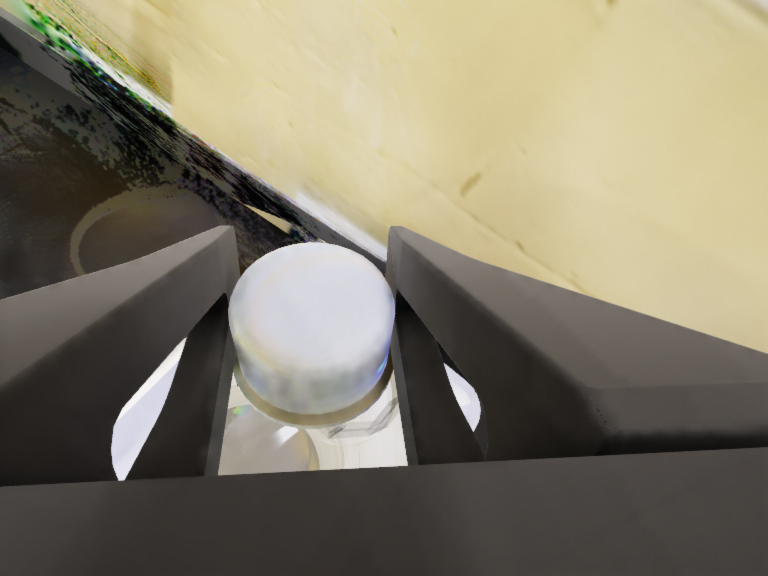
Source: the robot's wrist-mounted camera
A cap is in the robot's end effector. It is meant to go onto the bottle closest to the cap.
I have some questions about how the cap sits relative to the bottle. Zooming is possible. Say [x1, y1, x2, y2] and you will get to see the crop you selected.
[110, 130, 490, 510]
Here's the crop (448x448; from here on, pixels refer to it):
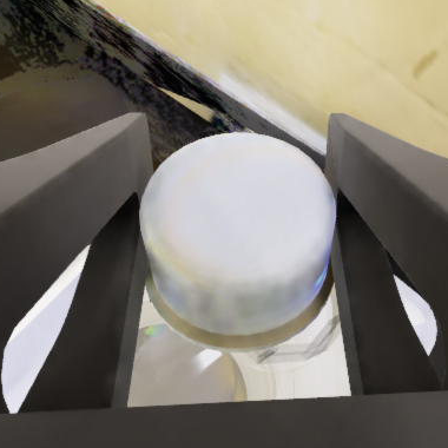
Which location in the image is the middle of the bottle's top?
[295, 286]
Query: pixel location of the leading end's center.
[241, 263]
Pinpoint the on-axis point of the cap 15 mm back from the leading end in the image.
[239, 212]
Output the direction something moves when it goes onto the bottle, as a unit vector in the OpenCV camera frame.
[-0.30, 0.39, 0.87]
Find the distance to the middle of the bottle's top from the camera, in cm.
11.8 cm
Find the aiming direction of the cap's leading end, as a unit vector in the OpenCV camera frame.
[-0.08, 0.63, 0.77]
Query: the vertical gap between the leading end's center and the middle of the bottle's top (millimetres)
6.2 mm
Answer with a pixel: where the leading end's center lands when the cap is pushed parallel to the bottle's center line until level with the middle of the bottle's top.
[235, 273]
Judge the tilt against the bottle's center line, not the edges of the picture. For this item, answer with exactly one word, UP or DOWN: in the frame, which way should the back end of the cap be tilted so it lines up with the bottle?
DOWN
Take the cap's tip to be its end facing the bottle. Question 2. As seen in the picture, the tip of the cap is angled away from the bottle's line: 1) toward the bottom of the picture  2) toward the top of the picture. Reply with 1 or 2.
1
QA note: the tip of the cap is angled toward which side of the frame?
Right
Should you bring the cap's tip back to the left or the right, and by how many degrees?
The left, 12°
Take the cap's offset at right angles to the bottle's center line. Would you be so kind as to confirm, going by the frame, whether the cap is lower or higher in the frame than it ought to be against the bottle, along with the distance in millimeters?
Higher, 1.5 mm
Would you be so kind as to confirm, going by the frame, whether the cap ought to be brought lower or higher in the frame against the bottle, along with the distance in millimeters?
Lower, 1.5 mm
